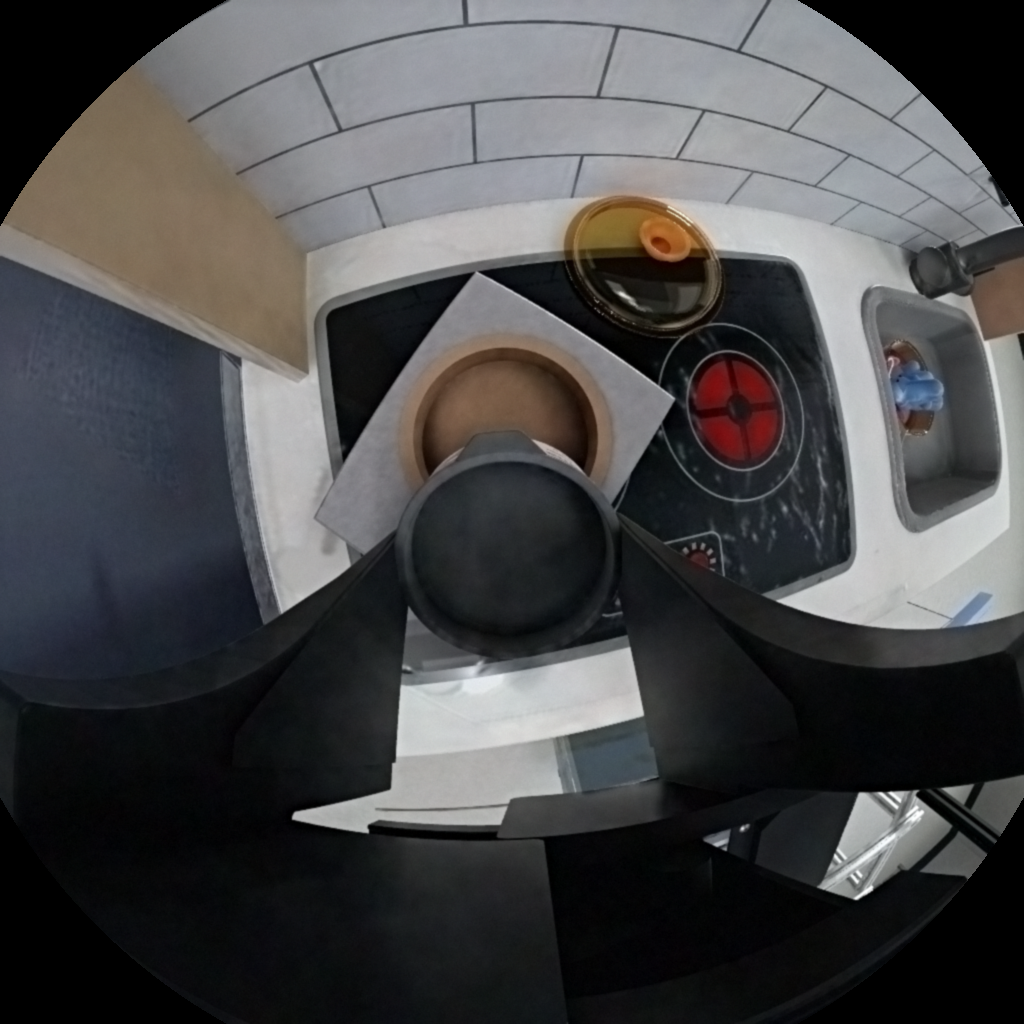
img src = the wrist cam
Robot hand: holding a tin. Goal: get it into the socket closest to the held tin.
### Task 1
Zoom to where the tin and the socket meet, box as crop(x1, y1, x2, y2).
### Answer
crop(220, 170, 780, 730)
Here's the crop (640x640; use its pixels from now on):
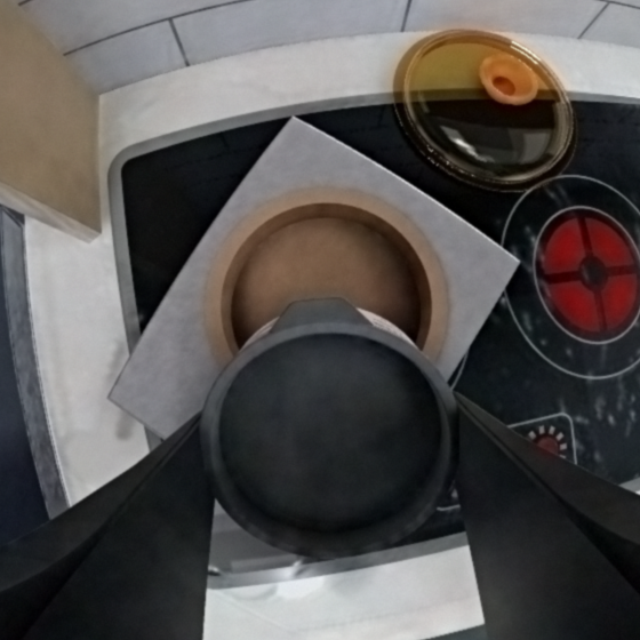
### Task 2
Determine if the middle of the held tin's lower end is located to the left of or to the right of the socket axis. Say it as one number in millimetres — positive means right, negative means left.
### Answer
0.9
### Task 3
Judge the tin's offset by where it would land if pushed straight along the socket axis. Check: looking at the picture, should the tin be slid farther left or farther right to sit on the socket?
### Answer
Farther left
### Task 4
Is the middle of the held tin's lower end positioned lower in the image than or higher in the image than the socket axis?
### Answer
Lower
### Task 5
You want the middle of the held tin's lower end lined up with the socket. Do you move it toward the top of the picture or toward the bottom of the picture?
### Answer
Up
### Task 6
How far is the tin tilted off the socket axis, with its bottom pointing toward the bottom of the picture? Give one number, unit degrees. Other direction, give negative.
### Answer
-14
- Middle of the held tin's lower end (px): (329, 412)
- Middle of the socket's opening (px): (326, 304)
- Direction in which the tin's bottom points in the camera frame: [-0.02, -0.32, 0.95]
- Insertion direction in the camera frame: [-0.02, -0.07, 1.00]
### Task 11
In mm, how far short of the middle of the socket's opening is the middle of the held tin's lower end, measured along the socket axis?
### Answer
Hard to tell when looking along the axis: probably 0 to 12 mm. A side view would help.
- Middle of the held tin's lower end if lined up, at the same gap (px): (326, 301)
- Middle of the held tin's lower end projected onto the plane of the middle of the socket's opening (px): (329, 409)
